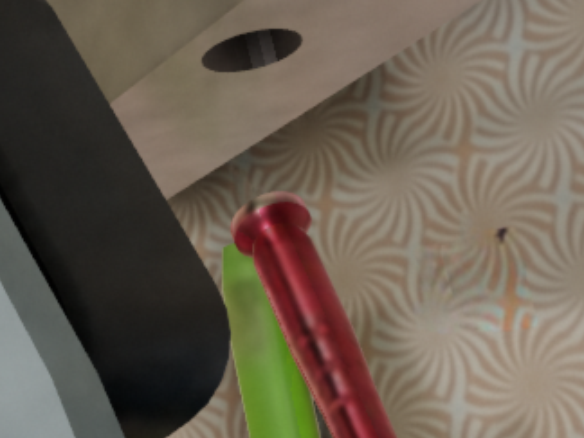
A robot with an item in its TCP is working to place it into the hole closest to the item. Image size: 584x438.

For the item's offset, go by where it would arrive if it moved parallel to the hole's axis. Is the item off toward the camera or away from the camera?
toward the camera
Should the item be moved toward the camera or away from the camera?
away from the camera
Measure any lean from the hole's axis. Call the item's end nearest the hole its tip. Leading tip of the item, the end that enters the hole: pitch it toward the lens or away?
Toward the lens
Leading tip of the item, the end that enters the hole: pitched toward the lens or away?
Away
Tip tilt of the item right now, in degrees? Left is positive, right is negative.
+8.4°
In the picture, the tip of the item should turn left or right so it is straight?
right
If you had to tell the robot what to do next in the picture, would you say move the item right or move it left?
I'd say move it right.
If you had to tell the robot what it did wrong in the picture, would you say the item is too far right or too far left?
I'd say it's too far left.
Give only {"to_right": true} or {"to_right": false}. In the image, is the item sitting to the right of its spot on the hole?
{"to_right": false}
